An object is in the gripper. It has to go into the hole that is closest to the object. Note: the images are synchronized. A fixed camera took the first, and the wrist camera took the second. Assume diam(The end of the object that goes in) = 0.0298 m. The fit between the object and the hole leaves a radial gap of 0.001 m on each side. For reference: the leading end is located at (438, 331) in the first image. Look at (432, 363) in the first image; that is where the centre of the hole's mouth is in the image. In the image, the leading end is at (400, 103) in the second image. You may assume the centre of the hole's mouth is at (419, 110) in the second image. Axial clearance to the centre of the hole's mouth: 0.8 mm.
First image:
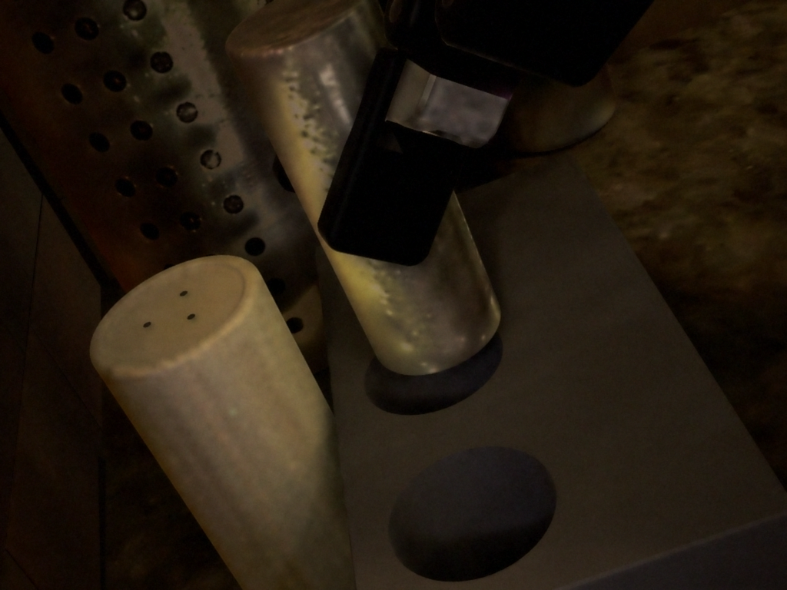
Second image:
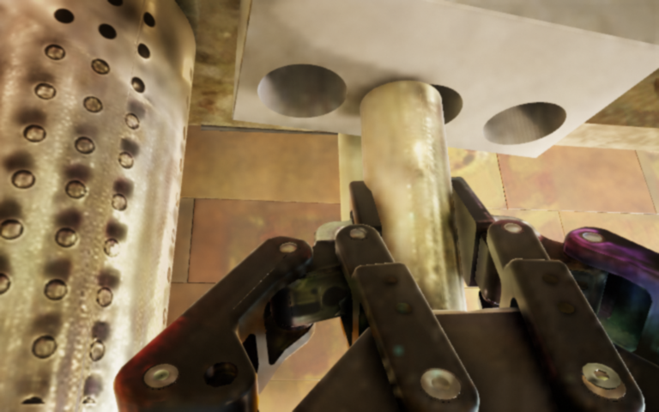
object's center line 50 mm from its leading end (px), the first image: (354, 143)
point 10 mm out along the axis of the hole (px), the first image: (417, 328)
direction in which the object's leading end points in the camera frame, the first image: [0.36, 0.77, 0.54]
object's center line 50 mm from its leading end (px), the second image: (411, 232)
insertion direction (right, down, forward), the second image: [-0.02, -0.92, 0.39]
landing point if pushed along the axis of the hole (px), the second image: (399, 101)
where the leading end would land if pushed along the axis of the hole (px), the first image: (439, 334)

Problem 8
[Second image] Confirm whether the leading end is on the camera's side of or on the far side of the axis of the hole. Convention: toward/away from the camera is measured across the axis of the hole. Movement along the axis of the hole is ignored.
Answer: camera's side

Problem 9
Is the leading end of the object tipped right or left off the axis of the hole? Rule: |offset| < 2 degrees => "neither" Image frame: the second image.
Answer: neither

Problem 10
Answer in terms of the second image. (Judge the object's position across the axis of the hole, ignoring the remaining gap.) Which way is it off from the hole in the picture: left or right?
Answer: Left

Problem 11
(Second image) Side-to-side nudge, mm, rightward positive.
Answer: 7.0 mm

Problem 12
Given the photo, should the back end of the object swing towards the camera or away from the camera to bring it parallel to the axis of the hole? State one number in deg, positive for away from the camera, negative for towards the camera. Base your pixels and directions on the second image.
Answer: -1

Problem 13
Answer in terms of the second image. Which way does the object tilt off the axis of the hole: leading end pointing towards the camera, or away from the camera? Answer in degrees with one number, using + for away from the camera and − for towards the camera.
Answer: -1

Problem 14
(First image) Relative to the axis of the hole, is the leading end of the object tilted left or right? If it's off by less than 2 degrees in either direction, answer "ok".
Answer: ok

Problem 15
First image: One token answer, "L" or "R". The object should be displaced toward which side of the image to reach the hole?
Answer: L
